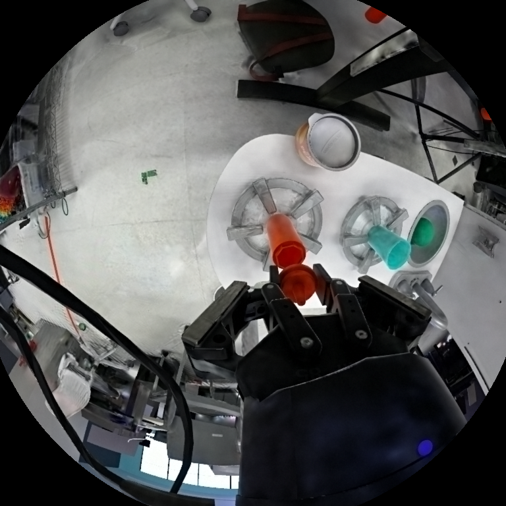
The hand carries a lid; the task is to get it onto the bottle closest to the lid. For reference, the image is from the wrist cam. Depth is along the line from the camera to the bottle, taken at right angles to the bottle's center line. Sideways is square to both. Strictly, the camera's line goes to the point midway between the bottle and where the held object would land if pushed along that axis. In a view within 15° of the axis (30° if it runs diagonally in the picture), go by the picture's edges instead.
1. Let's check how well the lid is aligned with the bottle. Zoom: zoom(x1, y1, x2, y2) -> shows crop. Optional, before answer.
zoom(260, 220, 360, 320)
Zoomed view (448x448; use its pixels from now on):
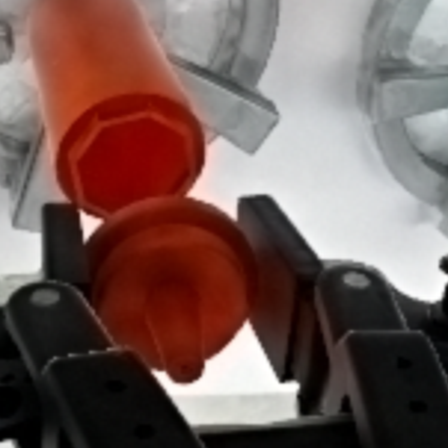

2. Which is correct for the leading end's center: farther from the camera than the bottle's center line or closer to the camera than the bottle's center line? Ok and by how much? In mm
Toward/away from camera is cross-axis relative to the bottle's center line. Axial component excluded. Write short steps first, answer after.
Leading end at (164,278), bottle at (135,169)
Gap along the axis ≈ 33.4 mm
Pushed straight on, it lands at (131,185)
Its miss has a component of 14.4 px farther from the camera
Scale that way ≈ 3.69 px/mm
Offset = 14.4 / 3.69 = 3.9 mm
So: 3.9 mm farther

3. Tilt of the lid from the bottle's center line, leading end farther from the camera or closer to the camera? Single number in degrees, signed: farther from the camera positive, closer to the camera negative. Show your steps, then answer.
If it were straight, the lid would be seen about 42° from end-on
It's seen about 29° from end-on
Its back end leans 42 - 29 = 13° closer to the camera, so its leading end points farther from the camera
So: 13

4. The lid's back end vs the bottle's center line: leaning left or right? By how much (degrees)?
0°
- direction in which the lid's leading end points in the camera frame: [0.06, -0.32, 0.95]
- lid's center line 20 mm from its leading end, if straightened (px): (188,349)
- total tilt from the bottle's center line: 12°
